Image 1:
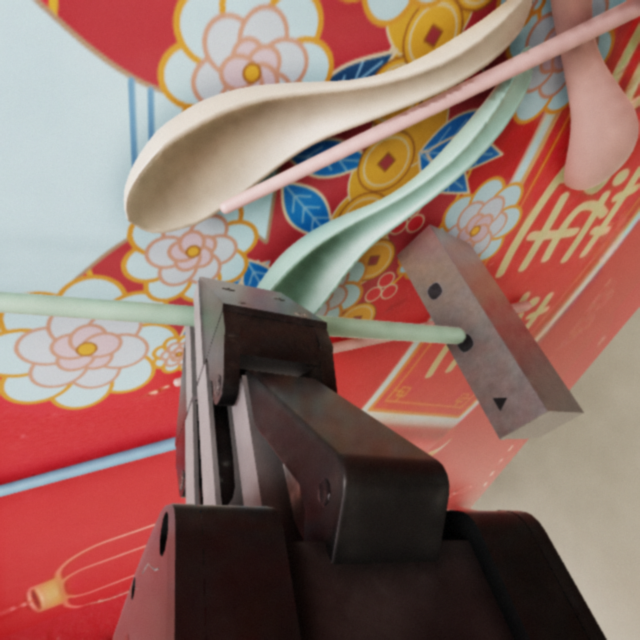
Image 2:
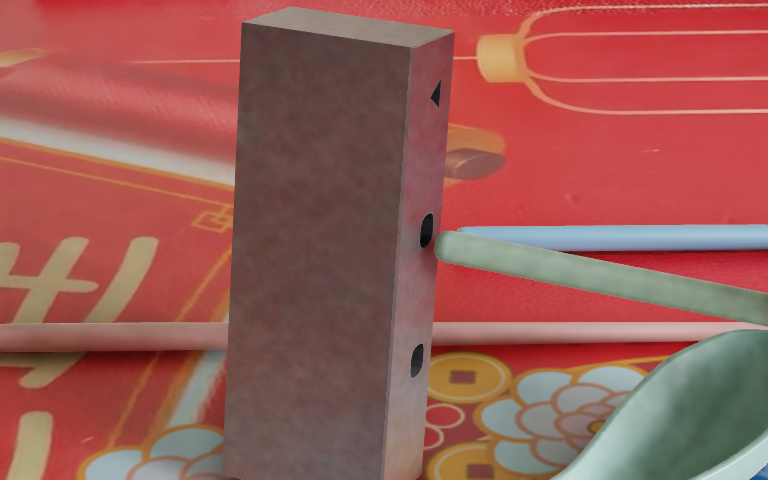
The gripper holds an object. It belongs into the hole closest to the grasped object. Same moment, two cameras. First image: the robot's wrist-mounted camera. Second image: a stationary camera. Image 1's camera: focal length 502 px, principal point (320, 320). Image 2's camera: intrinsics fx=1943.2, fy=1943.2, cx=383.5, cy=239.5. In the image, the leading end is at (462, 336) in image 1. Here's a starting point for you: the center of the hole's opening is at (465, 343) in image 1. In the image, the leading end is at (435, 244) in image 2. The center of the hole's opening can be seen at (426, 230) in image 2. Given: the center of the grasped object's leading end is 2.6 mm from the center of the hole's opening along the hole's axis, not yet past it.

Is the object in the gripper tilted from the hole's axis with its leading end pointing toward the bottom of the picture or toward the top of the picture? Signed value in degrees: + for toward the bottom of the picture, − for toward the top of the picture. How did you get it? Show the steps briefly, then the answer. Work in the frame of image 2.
Leading end at (435, 244)
50 mm back along its center line: (689, 294)
If it were straight, that would be at (684, 290)
The difference has a component of 2.7 px toward the bottom of the picture
At about 5.29 px/mm, that's 2.7 / 5.29 = 0.5 mm
Its back end leans asin(0.5 / 50) = 1° that way, so its leading end points toward the top of the picture
Final answer: -1
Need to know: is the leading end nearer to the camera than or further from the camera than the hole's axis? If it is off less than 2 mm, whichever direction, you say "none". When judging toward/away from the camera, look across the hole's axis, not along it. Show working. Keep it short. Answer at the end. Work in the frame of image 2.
Image 2: leading end at (435, 244), hole at (426, 230)
Image 1: leading end at (462, 336), hole at (465, 343)
Let g be the gap along the axis, d the offset away from image 2's camera, and s the offset downward in image 2
s ≈ 2.3 mm
In image 2 it looks 2.2 mm out along the axis: 0.94 g + 0.34 d = 2.2
In image 1 it looks 1.6 mm out along the axis: 0.51 g + 0.76 d + 0.4 s = 1.6
Solving: g = 2.7 mm, d = -0.9 mm
Final answer: none
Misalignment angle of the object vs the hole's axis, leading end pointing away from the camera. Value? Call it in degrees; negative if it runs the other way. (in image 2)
-14
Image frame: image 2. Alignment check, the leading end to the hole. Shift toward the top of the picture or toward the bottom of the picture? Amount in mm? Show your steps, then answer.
Leading end at (435, 244), hole at (426, 230)
Gap along the axis ≈ 2.6 mm
Pushed straight in, it lands at (423, 241)
Its miss has a component of 11.7 px toward the bottom of the picture
Scale that way ≈ 5.1 px/mm
Offset = 11.7 / 5.1 = 2.3 mm
Final answer: 2.3 mm up
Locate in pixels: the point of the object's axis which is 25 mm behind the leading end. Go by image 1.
(414, 332)
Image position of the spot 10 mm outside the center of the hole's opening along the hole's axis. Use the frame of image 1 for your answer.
(451, 340)
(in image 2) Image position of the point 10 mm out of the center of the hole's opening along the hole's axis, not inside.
(474, 239)
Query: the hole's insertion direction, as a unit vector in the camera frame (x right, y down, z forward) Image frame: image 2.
[-0.92, -0.17, 0.36]
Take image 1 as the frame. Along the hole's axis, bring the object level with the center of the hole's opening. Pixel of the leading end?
(465, 336)
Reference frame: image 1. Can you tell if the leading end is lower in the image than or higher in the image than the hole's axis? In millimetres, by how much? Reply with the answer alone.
2.4 mm higher
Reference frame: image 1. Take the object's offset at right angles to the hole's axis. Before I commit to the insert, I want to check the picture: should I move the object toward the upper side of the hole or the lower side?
Move it toward the lower side in the picture.
